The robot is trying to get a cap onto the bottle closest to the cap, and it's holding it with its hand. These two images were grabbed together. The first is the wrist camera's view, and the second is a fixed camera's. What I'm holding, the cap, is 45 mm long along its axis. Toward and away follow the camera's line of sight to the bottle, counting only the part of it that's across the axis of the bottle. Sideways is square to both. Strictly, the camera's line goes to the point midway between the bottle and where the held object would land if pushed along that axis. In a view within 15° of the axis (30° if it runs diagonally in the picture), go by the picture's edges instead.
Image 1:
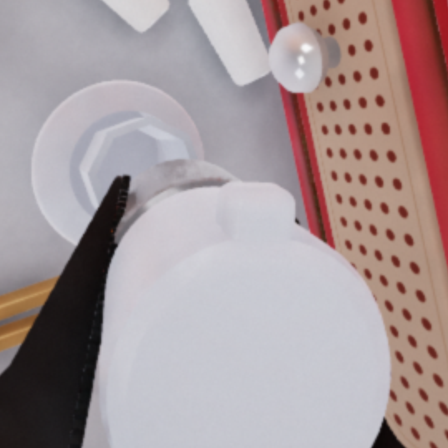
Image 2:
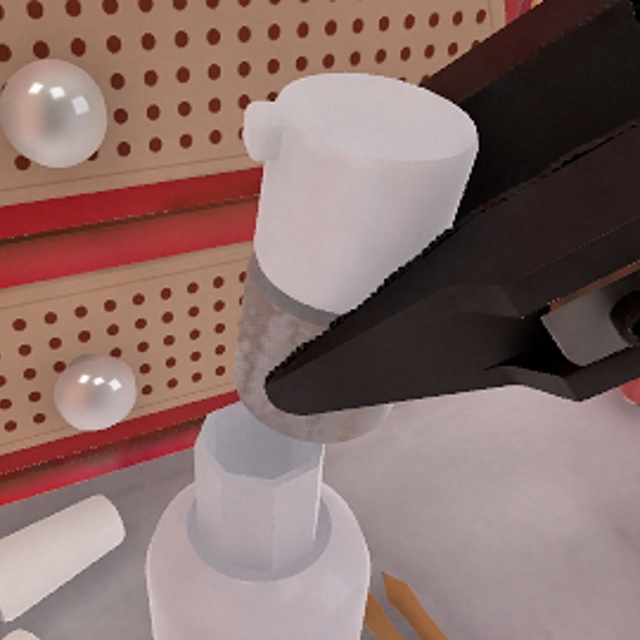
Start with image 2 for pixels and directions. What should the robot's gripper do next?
Tilt the cap's tail end 6° left and 7° away from the camera, pivoting on its leading end. Move the cap 7.5 mm left and 7.3 mm towards the camera. Then push it straight on.
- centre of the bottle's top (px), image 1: (147, 175)
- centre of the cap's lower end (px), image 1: (183, 234)
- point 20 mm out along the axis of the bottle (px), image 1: (178, 185)
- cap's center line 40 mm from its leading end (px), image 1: (241, 355)
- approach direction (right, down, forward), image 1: [-0.32, 0.08, 0.95]
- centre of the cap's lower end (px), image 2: (312, 384)
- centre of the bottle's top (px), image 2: (260, 438)
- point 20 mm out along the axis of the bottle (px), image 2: (263, 329)
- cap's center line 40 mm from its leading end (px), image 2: (369, 148)
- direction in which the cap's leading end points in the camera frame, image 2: [-0.12, 0.74, 0.66]
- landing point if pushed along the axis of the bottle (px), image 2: (310, 410)
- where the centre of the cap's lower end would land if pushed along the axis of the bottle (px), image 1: (174, 228)
